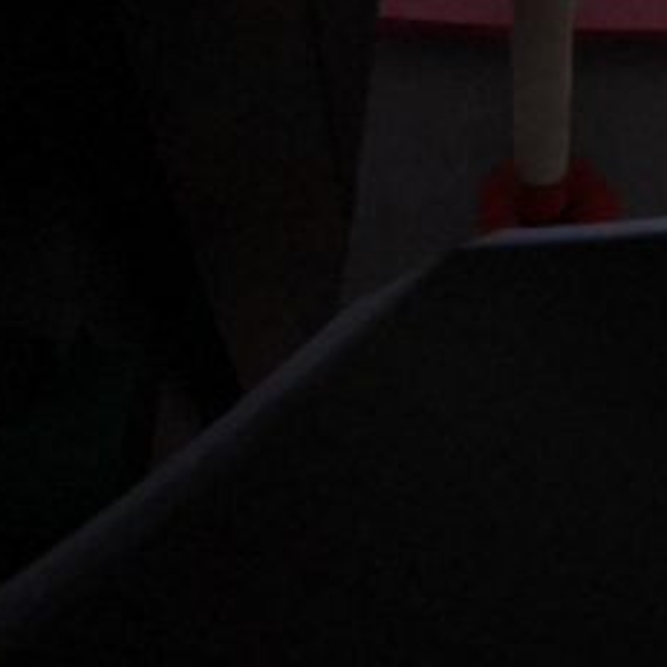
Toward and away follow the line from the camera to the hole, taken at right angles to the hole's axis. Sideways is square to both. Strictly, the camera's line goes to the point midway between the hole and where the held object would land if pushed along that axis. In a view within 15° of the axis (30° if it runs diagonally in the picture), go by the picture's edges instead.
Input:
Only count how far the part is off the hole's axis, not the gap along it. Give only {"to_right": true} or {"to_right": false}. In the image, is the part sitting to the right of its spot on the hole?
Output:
{"to_right": false}
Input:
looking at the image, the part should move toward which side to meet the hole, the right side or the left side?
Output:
the right side
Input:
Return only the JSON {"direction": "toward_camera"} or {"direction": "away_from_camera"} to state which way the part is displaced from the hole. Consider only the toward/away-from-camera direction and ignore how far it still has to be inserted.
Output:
{"direction": "toward_camera"}
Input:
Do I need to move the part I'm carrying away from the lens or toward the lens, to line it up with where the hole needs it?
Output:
I need to move it away from the lens.
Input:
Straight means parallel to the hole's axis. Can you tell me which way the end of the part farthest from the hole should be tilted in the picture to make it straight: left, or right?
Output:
Right
